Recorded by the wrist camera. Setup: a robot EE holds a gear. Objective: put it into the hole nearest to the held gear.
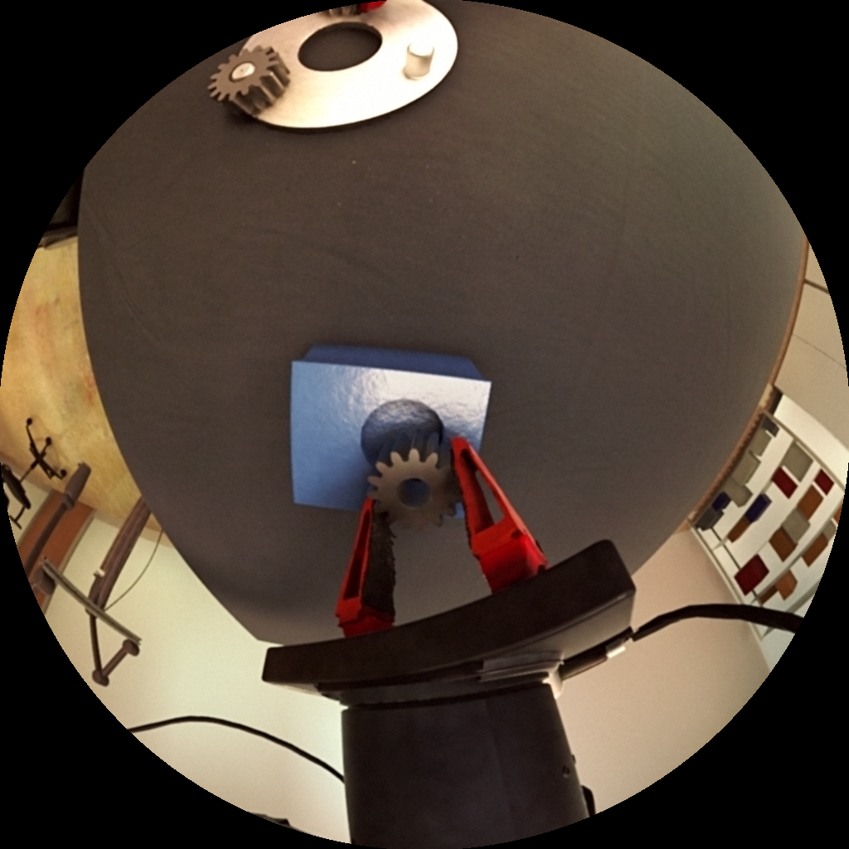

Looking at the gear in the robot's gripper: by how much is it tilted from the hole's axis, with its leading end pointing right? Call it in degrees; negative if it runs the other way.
8

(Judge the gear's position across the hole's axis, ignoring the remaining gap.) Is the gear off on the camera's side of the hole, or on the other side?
the other side

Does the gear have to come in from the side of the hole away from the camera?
Yes

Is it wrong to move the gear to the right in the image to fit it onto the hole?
Yes

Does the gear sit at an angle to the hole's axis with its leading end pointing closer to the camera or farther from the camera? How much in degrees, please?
Closer, 1 deg

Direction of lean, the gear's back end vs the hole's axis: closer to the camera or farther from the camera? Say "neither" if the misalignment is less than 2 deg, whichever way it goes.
neither
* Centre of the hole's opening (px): (403, 440)
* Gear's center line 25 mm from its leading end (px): (414, 493)
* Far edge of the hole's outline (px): (408, 479)
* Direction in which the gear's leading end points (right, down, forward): [0.06, -0.31, 0.95]
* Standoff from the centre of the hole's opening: 7 mm
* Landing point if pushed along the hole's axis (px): (417, 462)
